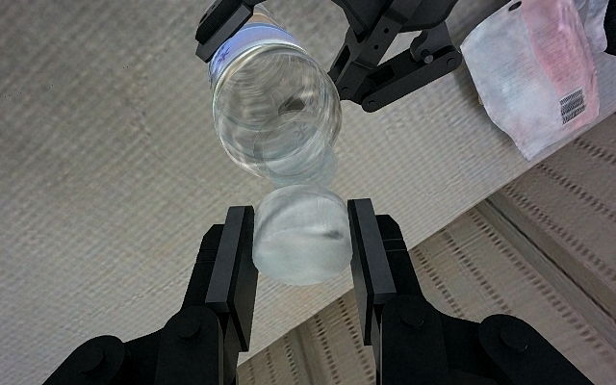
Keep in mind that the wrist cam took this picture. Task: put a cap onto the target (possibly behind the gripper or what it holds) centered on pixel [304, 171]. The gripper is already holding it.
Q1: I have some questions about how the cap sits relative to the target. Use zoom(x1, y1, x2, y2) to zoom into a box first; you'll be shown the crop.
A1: zoom(200, 70, 400, 270)
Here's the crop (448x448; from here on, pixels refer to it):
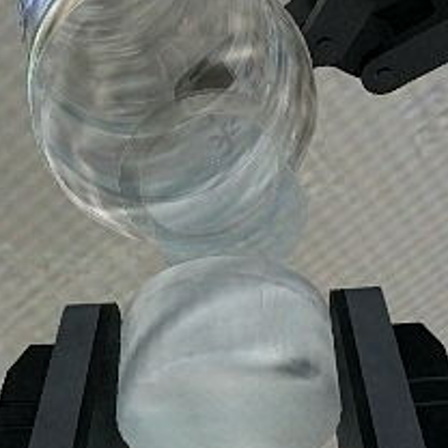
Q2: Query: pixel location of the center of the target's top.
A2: (233, 226)
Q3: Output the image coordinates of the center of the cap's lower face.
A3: (227, 331)
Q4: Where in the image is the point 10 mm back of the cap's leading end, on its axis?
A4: (229, 387)
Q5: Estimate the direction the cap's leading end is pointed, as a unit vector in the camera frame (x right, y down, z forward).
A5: [-0.05, -0.72, 0.70]
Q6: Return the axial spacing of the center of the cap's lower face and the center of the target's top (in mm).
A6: 17.2
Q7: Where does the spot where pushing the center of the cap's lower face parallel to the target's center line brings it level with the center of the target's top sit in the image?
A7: (201, 264)
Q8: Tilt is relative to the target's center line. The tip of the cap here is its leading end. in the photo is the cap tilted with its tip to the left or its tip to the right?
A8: right
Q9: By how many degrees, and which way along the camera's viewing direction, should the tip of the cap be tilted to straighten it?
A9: 5° away from the camera
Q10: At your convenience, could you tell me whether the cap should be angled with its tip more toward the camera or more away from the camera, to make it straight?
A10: Away
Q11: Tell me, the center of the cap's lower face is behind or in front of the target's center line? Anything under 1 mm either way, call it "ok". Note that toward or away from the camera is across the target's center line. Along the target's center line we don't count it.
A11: behind
